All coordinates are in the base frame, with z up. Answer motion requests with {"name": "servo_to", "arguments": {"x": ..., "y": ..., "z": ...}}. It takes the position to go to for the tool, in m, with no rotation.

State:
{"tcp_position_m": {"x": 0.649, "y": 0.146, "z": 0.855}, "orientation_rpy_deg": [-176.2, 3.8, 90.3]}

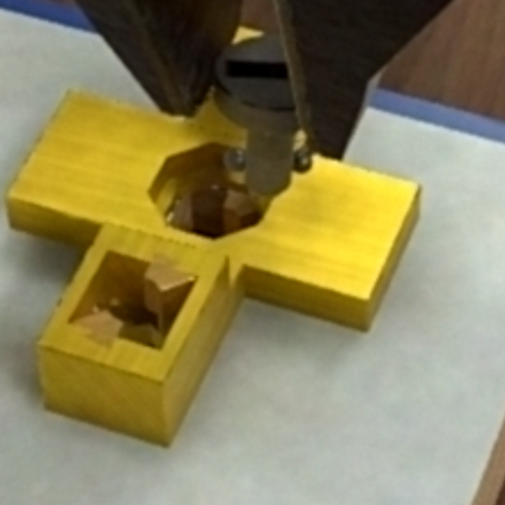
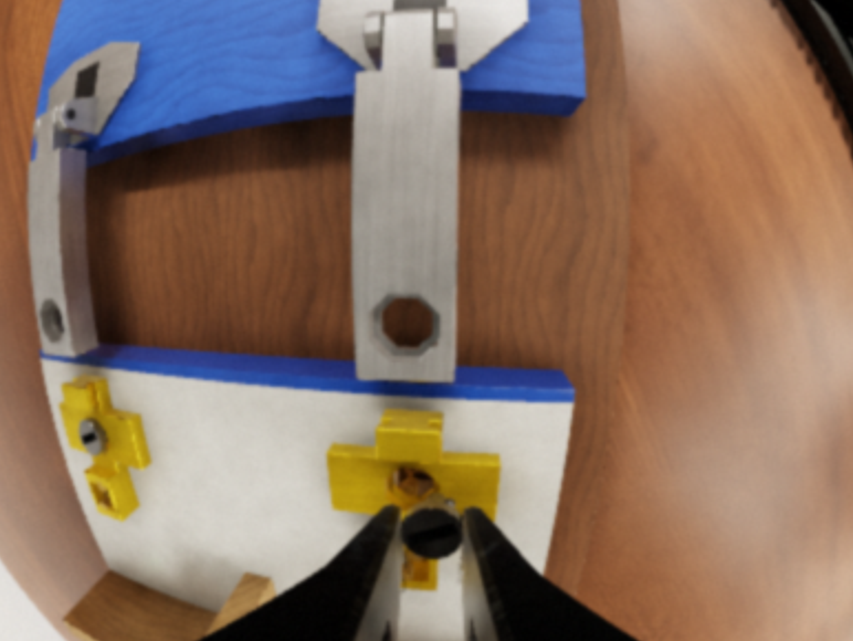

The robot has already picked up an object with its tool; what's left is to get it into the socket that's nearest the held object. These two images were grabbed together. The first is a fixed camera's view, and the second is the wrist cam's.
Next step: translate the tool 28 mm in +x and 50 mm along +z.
{"name": "servo_to", "arguments": {"x": 0.677, "y": 0.146, "z": 0.905}}
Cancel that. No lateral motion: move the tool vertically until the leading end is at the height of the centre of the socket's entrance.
{"name": "servo_to", "arguments": {"x": 0.649, "y": 0.146, "z": 0.852}}
